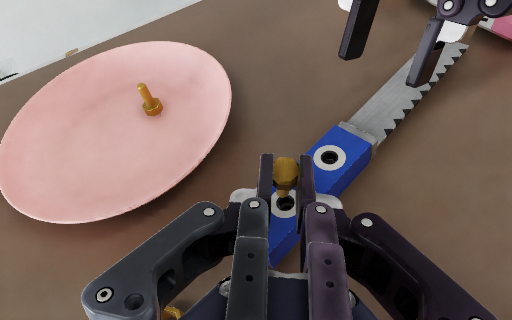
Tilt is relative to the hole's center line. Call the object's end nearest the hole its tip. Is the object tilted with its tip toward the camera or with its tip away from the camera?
It's tilted 10° with its tip away from the camera.

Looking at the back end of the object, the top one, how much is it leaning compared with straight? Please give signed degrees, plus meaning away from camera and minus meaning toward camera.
-10°

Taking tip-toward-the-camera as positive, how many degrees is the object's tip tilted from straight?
-10 degrees

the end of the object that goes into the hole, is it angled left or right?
left

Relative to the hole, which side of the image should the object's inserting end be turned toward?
Right
